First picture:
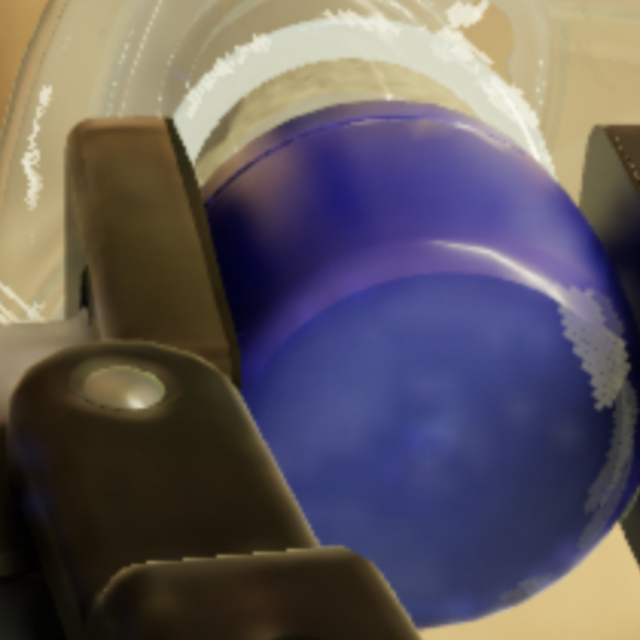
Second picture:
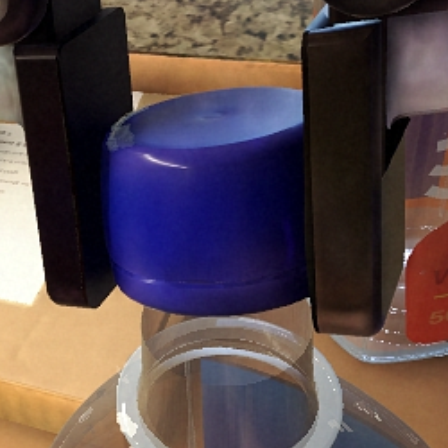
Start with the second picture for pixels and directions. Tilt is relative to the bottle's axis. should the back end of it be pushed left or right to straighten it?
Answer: right

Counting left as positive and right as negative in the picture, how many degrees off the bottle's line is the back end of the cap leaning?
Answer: 3°

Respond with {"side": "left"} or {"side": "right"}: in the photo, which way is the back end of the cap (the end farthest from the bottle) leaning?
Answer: {"side": "left"}

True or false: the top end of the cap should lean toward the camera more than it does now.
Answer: True

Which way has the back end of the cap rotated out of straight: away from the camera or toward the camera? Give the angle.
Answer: Away from the camera, 22°

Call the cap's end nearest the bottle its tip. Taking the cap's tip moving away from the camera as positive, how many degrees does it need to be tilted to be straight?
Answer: 22°

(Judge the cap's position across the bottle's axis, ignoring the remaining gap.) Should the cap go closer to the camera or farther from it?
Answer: Closer
